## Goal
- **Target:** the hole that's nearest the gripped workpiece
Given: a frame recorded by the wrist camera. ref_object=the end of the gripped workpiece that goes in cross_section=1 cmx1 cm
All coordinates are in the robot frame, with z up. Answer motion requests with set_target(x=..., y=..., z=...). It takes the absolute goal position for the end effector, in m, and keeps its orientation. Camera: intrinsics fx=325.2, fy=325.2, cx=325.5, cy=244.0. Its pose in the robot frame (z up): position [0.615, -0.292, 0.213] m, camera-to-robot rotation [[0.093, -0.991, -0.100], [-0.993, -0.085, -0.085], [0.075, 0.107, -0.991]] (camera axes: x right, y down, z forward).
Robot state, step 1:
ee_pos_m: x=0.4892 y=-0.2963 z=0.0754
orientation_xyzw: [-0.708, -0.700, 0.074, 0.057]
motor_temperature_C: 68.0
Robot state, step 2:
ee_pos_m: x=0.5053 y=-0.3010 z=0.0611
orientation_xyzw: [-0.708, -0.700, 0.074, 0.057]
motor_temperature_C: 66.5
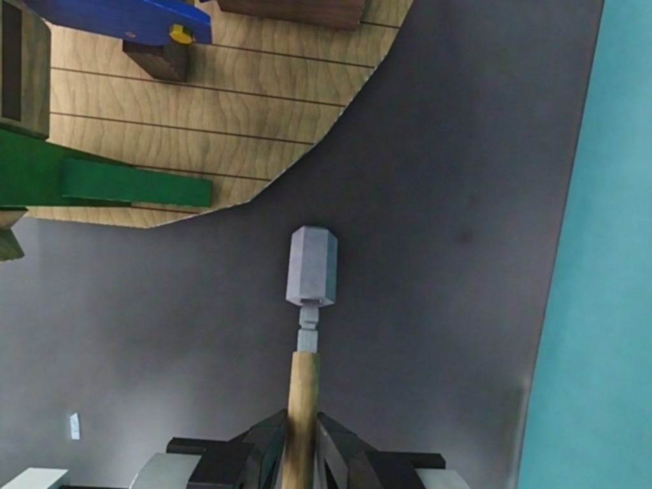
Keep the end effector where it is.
set_target(x=0.5053, y=-0.3010, z=0.0611)
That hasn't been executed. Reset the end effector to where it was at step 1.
set_target(x=0.4892, y=-0.2963, z=0.0754)
